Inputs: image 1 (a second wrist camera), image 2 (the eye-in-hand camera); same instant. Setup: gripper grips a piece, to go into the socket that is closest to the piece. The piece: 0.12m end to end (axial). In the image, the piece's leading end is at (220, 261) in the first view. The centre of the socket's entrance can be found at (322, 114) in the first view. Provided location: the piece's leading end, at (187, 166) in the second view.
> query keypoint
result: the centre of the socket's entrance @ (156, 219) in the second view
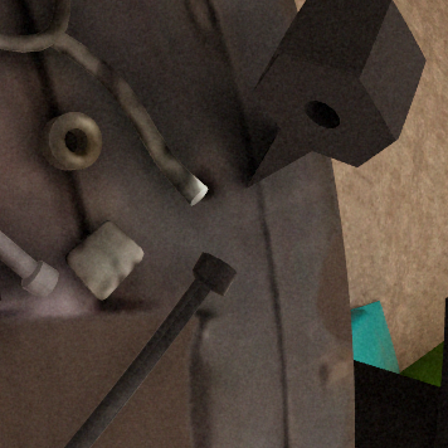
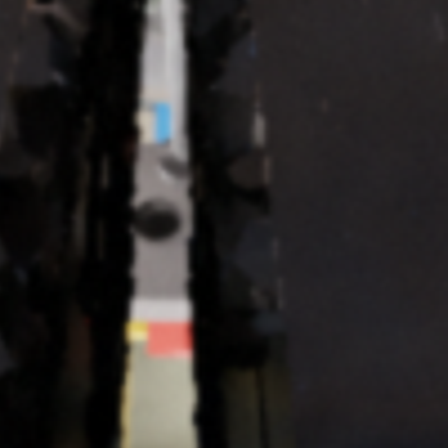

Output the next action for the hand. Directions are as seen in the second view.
Swing the piece's tail end 7 degrees toward the bottom of the picture, pivoting on its leading end. Move the piece 6.3 mm to the left and 2.0 mm toward the top of the picture. Then guide it straight in.
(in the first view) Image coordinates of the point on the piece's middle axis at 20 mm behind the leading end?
(155, 352)
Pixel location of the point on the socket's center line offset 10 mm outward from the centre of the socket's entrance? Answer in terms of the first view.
(305, 148)
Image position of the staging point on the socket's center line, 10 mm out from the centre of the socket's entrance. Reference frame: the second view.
(153, 206)
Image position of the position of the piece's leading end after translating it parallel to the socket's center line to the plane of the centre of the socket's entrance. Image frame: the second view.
(194, 229)
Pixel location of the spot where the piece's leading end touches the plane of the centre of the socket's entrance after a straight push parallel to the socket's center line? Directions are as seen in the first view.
(312, 92)
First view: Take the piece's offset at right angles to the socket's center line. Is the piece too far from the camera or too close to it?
Too close to the camera, by 5.4 mm.
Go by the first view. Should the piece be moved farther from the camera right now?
Yes
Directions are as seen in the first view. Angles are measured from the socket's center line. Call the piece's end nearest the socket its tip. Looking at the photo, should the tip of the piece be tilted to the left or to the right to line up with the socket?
To the left.
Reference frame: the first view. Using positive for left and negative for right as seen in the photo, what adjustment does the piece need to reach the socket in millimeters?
-3.9 mm
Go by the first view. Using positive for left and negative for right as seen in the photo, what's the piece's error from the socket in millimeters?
+3.9 mm
